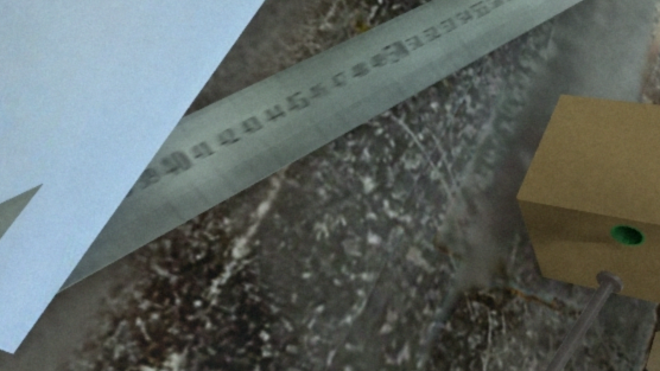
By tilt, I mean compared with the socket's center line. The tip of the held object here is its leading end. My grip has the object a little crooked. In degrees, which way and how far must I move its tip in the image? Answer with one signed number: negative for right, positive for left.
12°

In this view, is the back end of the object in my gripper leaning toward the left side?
Yes
